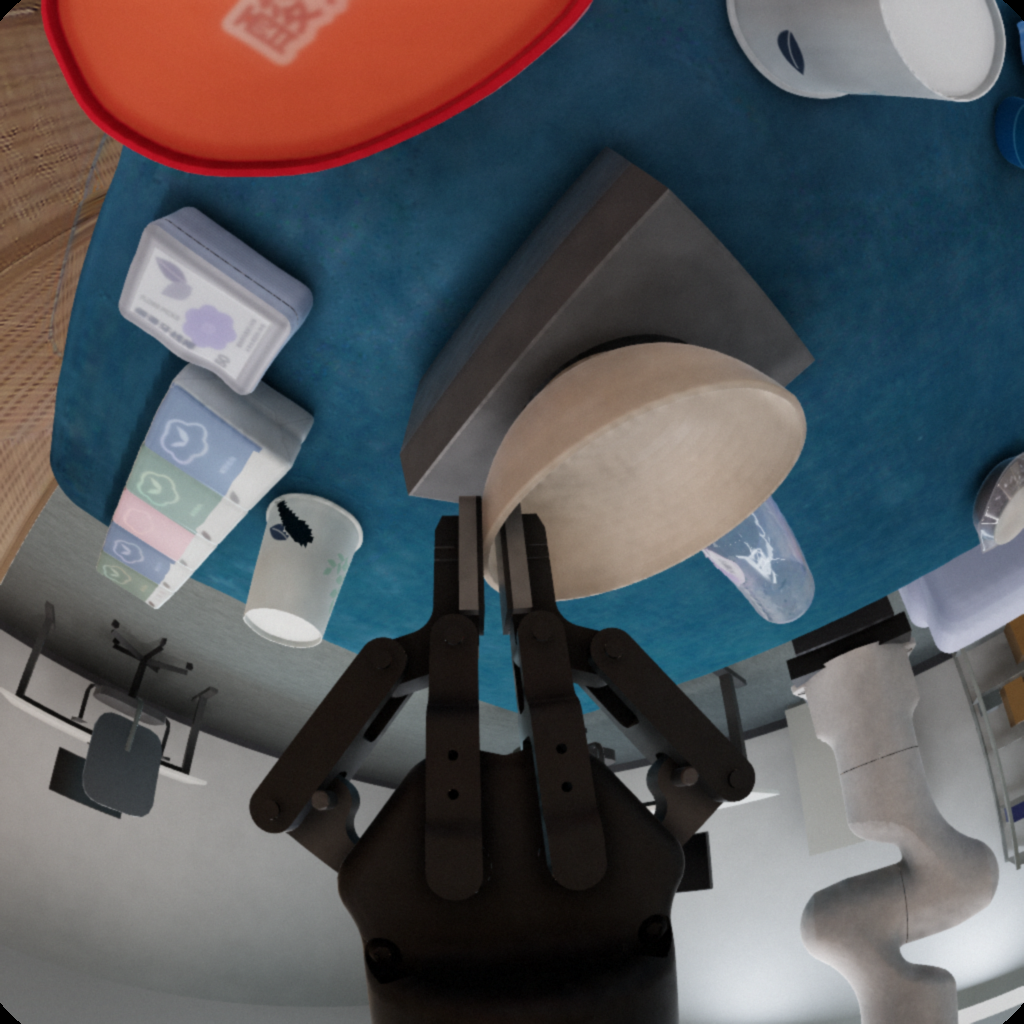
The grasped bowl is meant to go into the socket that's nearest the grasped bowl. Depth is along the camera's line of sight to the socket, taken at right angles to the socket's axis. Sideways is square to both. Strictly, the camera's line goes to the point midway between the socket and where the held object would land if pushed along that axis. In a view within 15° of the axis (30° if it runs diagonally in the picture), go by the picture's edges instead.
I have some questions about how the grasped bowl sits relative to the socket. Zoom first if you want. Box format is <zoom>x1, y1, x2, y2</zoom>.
<zoom>350, 230, 810, 690</zoom>
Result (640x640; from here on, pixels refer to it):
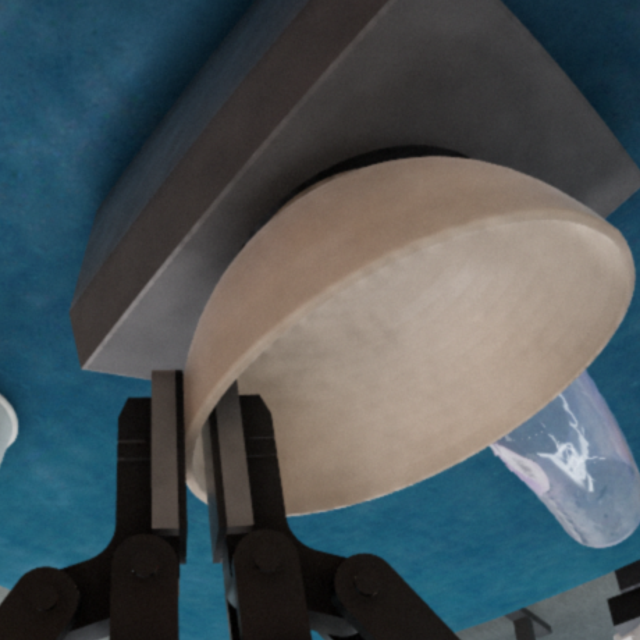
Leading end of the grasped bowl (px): (346, 242)
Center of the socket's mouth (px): (371, 257)
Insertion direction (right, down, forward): [-0.29, -0.82, 0.50]
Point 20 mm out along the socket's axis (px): (400, 308)
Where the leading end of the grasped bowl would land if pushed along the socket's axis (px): (344, 240)
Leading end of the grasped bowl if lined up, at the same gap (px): (373, 260)
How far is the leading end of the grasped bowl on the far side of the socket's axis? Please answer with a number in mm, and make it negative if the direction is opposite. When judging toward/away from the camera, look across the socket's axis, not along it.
-13.7
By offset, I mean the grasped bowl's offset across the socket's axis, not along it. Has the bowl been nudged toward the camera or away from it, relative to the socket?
Toward it
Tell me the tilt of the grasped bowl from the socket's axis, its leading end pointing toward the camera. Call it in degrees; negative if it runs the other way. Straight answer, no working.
-0.2
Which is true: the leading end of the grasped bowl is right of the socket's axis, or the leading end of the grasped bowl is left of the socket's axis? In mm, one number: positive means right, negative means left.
-4.3
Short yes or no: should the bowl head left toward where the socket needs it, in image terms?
No
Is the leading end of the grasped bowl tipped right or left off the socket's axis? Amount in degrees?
0.9 deg left
